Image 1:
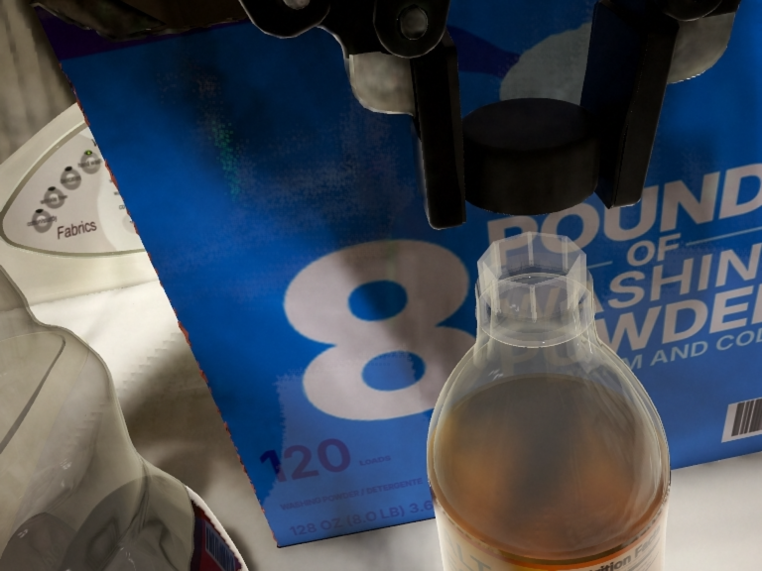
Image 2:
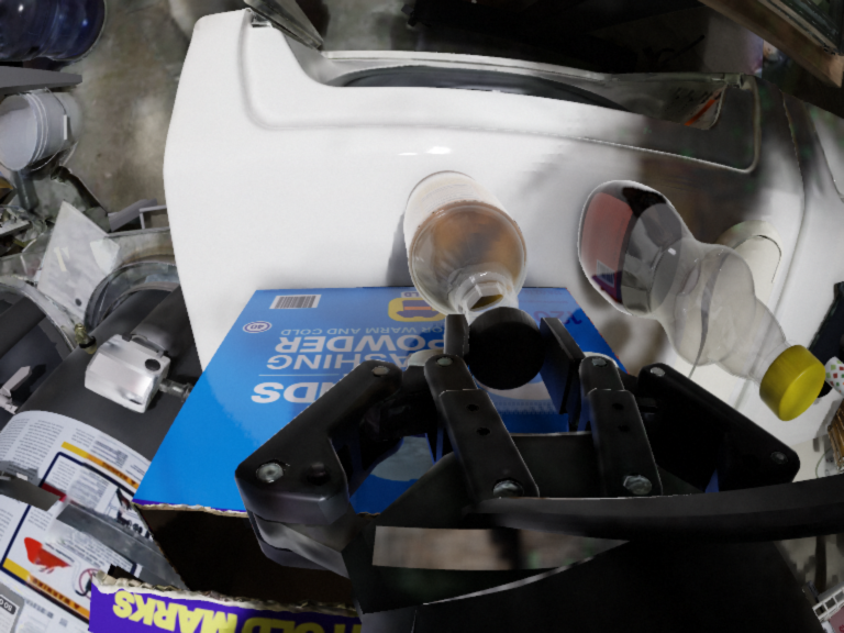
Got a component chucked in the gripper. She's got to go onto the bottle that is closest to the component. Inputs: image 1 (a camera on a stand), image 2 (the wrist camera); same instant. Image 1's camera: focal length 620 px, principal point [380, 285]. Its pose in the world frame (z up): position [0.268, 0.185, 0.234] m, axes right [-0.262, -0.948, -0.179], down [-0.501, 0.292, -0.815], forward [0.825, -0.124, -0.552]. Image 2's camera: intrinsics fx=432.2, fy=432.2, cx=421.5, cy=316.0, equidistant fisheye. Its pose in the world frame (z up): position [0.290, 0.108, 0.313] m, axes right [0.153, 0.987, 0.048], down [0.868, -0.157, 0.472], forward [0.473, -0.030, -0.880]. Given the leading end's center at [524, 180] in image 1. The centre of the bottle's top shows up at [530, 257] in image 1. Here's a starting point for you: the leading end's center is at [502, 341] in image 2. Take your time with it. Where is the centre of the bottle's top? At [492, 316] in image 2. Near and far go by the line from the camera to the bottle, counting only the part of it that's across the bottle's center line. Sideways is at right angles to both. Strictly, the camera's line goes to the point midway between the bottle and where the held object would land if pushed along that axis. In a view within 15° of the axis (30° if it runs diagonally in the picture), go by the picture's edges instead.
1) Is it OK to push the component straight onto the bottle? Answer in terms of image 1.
Not yet. Swing the component's tail end 4 degrees to the left and 2 degrees further from the camera, pivoting on its leading end. Then push it straight on.
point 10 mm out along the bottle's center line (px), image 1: [528, 220]
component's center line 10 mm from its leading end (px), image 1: [526, 137]
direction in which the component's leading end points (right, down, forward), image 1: [0.11, 0.79, 0.60]
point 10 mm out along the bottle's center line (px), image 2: [497, 328]
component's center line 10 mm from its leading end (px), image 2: [506, 354]
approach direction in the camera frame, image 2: [-0.05, -0.47, 0.88]
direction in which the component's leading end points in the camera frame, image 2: [0.01, -0.42, 0.91]
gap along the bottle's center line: 19.8 mm
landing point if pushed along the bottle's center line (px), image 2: [492, 317]
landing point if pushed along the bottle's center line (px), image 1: [529, 257]
